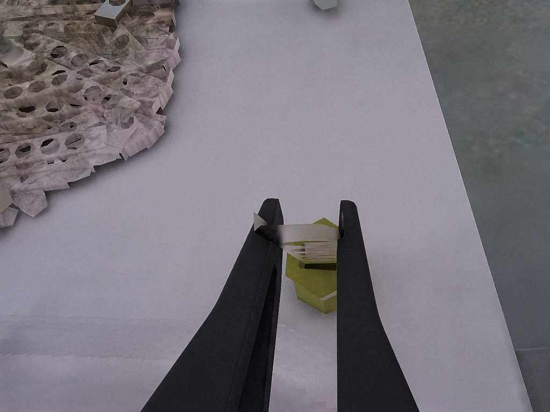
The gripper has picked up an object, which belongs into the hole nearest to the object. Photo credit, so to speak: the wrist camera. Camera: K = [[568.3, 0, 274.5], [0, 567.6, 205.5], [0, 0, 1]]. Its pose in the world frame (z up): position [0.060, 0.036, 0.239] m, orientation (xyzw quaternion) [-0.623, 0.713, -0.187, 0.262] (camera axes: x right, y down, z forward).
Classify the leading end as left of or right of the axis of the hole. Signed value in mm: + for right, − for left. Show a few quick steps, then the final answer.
Leading end at (325, 252), hole at (321, 257)
Gap along the axis ≈ 8.4 mm
Pushed straight in, it lands at (326, 255)
Its miss has a component of 5.2 px right
Scale that way ≈ 2.57 px/mm
Offset = 5.2 / 2.57 = 2.0 mm
Final answer: 2.0
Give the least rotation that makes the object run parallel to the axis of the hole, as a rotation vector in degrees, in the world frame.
[1, 0, 0]
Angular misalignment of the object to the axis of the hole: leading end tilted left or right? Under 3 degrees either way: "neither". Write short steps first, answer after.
Leading end at (325, 252)
50 mm back along its center line: (316, 235)
If it were straight, that would be at (318, 233)
The difference has a component of 1.6 px left
At about 3.45 px/mm, that's 1.6 / 3.45 = 0.5 mm
Its tail end leans asin(0.5 / 50) = 1° that way, so its leading end points right
Final answer: neither
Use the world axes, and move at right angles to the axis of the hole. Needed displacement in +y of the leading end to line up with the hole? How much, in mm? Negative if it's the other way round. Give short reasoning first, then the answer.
Move right ≈ -2.0 mm, along [-0.14, -0.99, -0.02]
Move down in the image ≈ 0.9 mm, along [-0.89, 0.14, -0.43]
y: -2.0 × -0.99 + 0.9 × 0.14 = 2.1 mm
Final answer: 2.1
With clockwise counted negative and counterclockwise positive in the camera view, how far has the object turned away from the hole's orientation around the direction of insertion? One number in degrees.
+5°
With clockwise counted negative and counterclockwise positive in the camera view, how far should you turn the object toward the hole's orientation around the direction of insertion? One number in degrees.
-5°
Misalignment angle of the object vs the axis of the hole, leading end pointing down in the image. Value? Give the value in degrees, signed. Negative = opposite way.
-1
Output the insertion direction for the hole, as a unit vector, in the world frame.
[0.43, -0.04, -0.90]
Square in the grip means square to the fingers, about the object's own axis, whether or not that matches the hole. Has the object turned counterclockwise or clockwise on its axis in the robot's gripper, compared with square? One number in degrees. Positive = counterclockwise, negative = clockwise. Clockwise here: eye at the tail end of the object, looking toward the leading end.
4
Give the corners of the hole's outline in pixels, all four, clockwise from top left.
(299, 243), (345, 246), (344, 271), (298, 268)
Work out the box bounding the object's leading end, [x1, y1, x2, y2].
[303, 241, 349, 263]
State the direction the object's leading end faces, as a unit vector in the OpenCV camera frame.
[0.14, 0.18, 0.97]
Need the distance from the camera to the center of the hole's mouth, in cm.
22.4 cm
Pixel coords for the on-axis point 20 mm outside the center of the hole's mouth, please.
(318, 251)
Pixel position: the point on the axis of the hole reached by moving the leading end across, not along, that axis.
(320, 255)
